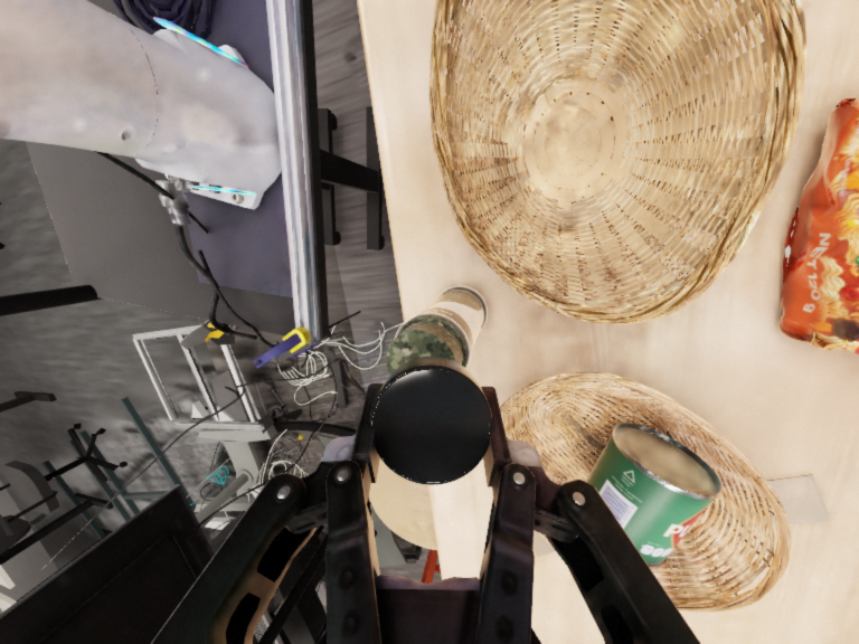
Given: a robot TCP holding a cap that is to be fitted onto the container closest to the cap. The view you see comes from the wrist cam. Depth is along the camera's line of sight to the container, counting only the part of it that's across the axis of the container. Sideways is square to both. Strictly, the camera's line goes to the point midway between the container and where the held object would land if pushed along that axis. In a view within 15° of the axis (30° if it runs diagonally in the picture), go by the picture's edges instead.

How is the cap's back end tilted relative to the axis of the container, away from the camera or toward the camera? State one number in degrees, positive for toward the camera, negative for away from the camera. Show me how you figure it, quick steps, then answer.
Leading end at [431, 408]
10 mm back along its center line: [431, 417]
If it were straight, that would be at [425, 421]
The difference has a component of 6.1 px toward the camera
At about 1.86 px/mm, that's 6.1 / 1.86 = 3.3 mm
Its back end leans asin(3.3 / 10) = 19° that way, so its leading end points away from the camera
Final answer: 19
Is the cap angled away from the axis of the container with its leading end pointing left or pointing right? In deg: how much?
Left, 7 deg
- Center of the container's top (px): [420, 365]
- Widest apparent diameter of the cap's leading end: 107 px
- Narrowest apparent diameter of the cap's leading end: 104 px
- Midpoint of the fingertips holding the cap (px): [432, 392]
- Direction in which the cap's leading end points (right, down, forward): [0.03, -0.07, 1.00]
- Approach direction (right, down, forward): [0.29, -0.28, 0.91]
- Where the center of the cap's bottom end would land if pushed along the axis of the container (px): [445, 381]
